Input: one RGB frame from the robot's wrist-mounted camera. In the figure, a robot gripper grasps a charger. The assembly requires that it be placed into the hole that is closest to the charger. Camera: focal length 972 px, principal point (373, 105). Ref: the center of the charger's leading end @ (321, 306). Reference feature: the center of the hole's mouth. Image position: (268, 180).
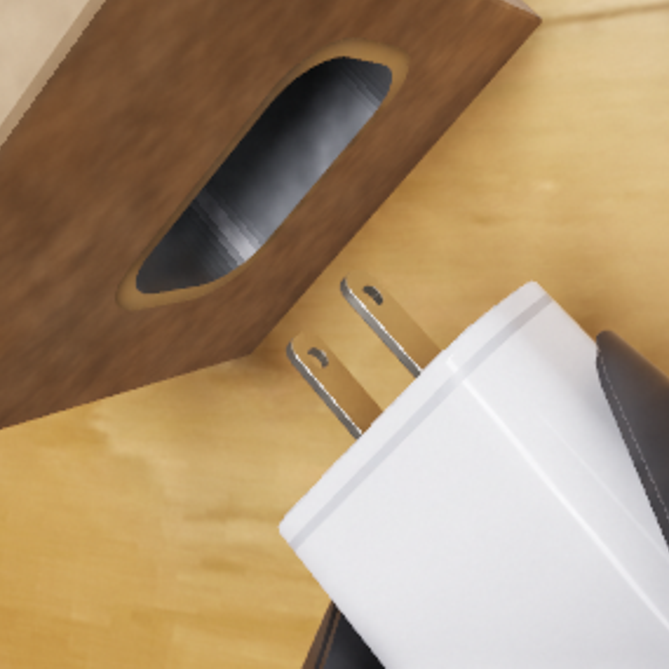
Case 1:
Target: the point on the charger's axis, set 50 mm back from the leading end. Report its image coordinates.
(607, 636)
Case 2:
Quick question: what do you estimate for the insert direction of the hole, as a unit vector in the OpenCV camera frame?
[-0.64, -0.67, 0.37]
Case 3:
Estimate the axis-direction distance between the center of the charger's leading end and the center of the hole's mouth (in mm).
18.5 mm
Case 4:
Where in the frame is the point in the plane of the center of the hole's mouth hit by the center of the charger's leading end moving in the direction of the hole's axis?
(237, 204)
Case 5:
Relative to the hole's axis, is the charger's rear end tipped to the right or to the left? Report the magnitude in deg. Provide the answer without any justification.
Right, 1°
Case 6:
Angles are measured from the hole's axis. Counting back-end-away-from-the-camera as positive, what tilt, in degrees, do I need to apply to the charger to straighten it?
-4 degrees
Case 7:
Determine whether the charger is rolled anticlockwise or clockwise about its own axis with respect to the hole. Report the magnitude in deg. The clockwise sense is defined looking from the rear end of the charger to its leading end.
Anticlockwise, 9°
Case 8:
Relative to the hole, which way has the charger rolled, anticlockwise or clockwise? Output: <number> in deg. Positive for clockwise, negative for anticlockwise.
-9
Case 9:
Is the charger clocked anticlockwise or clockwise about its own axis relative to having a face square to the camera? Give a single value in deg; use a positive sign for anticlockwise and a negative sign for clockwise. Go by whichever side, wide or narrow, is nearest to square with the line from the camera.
36
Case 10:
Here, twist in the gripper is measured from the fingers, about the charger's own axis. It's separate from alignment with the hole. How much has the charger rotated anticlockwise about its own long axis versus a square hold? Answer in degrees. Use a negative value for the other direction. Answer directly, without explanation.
16
